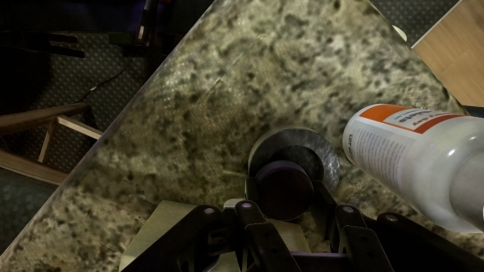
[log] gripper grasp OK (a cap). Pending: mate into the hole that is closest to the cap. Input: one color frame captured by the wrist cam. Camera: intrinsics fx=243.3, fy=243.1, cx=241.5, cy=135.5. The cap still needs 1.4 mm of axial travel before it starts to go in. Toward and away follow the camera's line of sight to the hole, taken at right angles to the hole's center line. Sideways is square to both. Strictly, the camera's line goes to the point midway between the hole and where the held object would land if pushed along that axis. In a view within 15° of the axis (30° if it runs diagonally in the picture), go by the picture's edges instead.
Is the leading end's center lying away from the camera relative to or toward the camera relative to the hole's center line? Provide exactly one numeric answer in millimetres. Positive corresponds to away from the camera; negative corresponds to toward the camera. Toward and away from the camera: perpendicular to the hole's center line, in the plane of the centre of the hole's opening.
4.1

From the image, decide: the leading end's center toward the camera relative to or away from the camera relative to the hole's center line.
Away

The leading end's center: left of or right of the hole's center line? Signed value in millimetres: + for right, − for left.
-12.3

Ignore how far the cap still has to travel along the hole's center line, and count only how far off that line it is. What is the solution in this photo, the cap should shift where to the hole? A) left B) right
B

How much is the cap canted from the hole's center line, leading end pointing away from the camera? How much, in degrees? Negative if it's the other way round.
-4

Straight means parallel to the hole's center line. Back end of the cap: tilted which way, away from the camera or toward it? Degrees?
Away from the camera, 4°
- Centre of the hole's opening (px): [294, 173]
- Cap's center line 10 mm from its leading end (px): [283, 193]
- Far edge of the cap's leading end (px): [290, 208]
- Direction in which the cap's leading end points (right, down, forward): [-0.02, -0.27, 0.96]
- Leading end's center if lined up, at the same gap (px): [294, 174]
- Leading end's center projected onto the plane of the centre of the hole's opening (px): [280, 185]
